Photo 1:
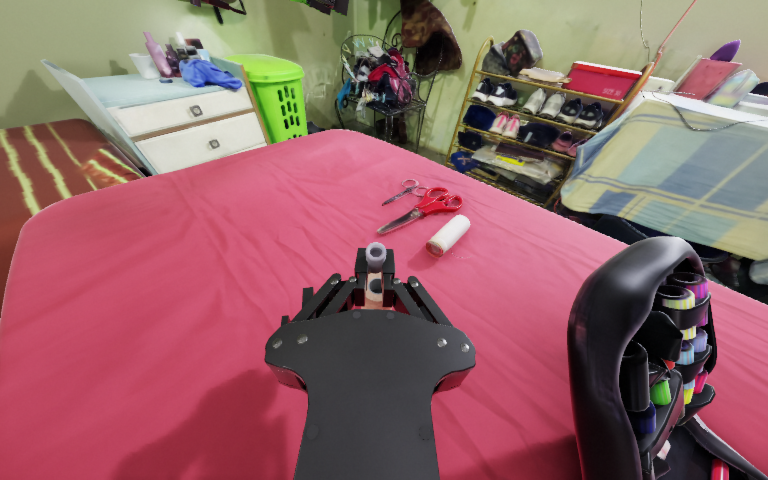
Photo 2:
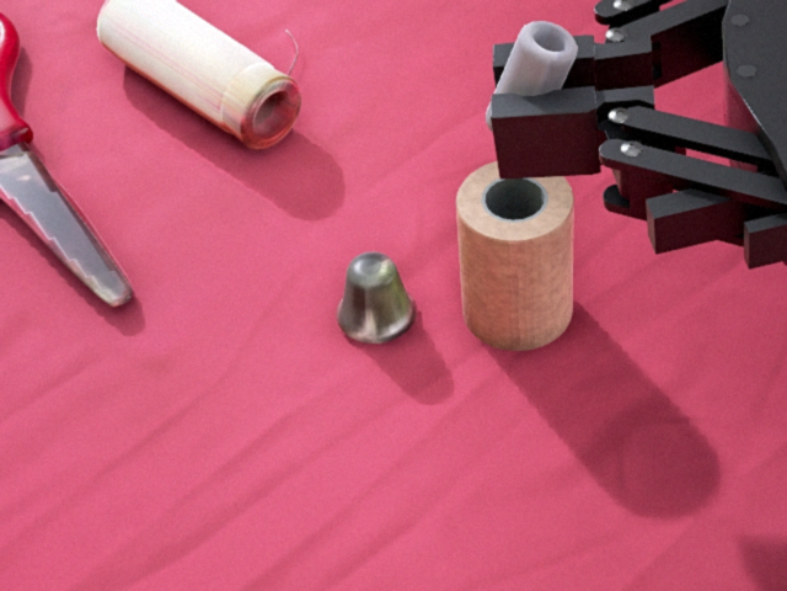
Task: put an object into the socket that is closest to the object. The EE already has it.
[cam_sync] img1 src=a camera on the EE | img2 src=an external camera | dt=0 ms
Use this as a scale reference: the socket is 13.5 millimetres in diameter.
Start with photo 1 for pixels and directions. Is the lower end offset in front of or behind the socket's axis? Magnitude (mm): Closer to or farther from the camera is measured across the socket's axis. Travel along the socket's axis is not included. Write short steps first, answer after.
Photo 1: lower end at (375, 265), socket at (377, 285)
Photo 2: lower end at (511, 126), socket at (514, 198)
Let g be the gap along the axis, d the offset away from photo 1's camera, and s the offset to the right in photo 1
s ≈ -2.5 mm
In photo 1 it looks 13.7 mm out along the axis: 0.56 g + 0.83 d + 0.01 s = 13.7
In photo 2 it looks 15.5 mm out along the axis: 0.71 g + 0.03 d + 0.7 s = 15.5
Solving: g = 24.3 mm, d = 0.1 mm
So: 0.1 mm behind
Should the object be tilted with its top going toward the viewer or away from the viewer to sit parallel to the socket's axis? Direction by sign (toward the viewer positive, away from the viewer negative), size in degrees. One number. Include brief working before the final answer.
If it were straight, the object would be seen about 39° from end-on
It's seen about 20° from end-on
Its top leans 39 - 20 = 19° toward the viewer, so its lower end points away from the viewer
So: -19
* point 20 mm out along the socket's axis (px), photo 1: (378, 269)
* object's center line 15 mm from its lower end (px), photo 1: (375, 257)
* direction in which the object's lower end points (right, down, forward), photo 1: [-0.05, 0.44, 0.90]
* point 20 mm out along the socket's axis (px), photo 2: (513, 133)
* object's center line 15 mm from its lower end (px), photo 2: (534, 74)
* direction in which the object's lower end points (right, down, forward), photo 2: [-0.26, 0.63, 0.73]
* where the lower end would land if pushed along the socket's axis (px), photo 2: (513, 206)
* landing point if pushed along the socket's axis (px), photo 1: (374, 285)
